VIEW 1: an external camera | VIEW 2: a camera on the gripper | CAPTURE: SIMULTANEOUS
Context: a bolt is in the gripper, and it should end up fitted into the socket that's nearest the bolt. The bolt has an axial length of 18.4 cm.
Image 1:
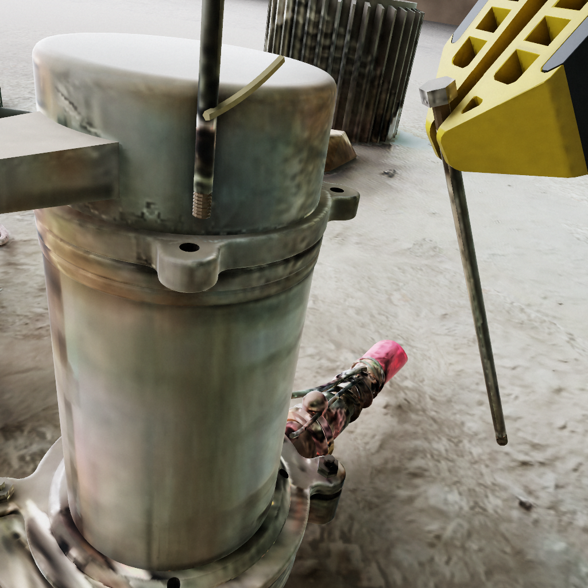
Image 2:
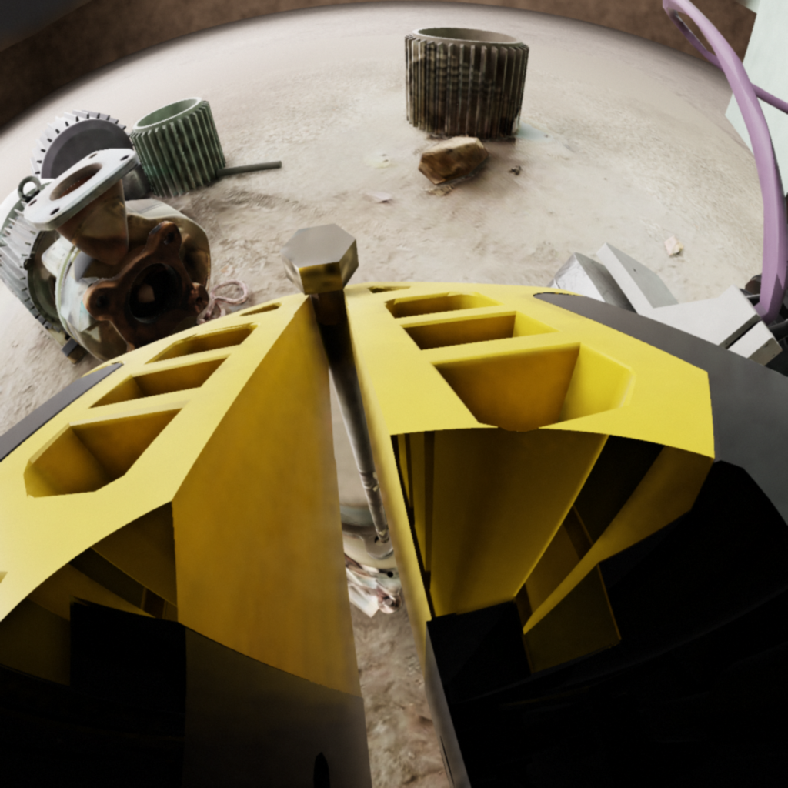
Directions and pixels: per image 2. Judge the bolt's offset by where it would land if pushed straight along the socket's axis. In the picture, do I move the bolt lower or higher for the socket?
Move it higher in the picture.
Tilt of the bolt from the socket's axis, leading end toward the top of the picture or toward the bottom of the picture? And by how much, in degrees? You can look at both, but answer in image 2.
Down, 1°
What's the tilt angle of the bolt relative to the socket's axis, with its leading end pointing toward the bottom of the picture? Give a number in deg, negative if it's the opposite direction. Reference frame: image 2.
1
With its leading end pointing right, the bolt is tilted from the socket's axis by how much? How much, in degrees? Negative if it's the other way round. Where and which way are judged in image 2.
0
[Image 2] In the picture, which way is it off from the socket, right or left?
right
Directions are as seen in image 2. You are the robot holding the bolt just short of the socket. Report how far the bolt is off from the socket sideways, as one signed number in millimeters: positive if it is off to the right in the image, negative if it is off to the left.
+3.1 mm
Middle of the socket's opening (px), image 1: [189, 247]
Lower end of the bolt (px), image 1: [201, 216]
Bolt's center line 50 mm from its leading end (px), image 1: [211, 20]
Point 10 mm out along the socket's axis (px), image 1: [190, 216]
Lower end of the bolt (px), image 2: [384, 538]
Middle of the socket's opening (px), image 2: [379, 540]
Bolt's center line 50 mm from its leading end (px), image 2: [377, 514]
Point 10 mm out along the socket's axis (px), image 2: [378, 537]
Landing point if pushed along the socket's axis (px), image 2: [385, 542]
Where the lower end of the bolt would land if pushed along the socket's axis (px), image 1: [199, 250]
